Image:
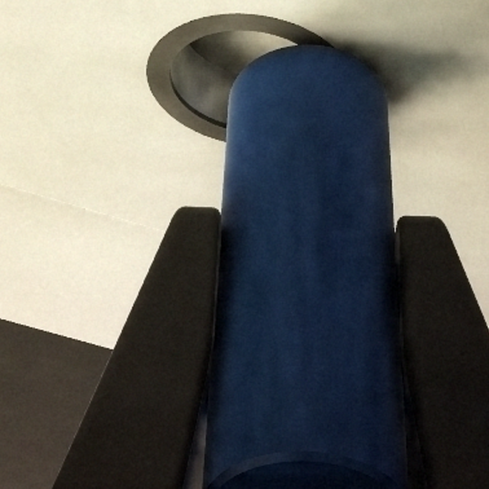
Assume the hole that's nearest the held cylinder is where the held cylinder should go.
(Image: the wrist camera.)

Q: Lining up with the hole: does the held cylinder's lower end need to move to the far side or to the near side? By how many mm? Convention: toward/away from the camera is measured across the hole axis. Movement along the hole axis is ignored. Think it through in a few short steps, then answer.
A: Leading end at (307, 102), hole at (249, 83)
Gap along the axis ≈ 2.6 mm
Pushed straight in, it lands at (309, 83)
Its miss has a component of 8.2 px to the near side
Scale that way ≈ 5.95 px/mm
Offset = 8.2 / 5.95 = 1.4 mm
=> 1.4 mm to the far side
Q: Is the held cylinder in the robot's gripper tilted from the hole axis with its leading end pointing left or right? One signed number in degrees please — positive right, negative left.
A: -3
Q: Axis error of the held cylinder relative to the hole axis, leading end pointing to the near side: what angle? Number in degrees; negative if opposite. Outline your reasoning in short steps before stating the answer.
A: Leading end at (307, 102)
30 mm back along its center line: (306, 328)
If it were straight, that would be at (280, 359)
The difference has a component of 29.1 px to the near side
At about 5.48 px/mm, that's 29.1 / 5.48 = 5.3 mm
Its tail end leans asin(5.3 / 30) = 10° that way, so its leading end points to the far side
=> -10
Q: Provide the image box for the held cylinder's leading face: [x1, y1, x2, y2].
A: [228, 41, 386, 159]
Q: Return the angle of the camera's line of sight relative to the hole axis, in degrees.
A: 51
